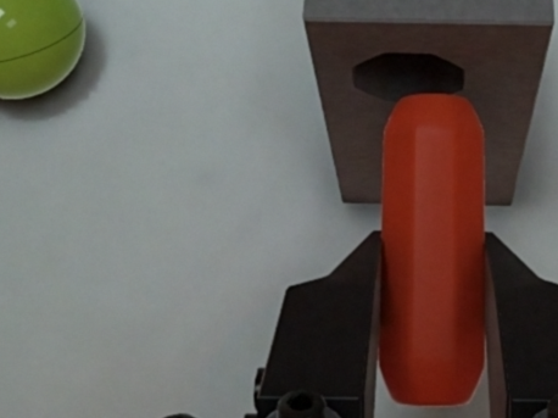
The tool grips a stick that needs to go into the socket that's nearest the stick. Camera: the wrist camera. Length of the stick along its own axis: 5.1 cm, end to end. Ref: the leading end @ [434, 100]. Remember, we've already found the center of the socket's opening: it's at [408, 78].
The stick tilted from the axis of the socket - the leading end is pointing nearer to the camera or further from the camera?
nearer
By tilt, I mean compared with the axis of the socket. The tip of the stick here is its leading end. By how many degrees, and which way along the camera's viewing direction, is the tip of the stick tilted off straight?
12.4° toward the camera
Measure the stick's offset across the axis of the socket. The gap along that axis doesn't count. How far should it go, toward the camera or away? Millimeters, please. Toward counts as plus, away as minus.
-6.1 mm
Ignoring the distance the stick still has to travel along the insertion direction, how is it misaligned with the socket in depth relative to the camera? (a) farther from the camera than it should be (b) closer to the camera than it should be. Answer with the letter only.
b
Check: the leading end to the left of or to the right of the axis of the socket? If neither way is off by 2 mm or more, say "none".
right
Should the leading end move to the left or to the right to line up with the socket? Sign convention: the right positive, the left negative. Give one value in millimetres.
-4.8
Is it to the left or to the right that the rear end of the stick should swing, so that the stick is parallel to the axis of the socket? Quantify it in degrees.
0.5° left
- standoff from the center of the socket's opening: 7.1 mm
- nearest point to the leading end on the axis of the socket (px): [407, 113]
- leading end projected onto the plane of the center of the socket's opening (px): [434, 65]
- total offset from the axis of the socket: 7.7 mm
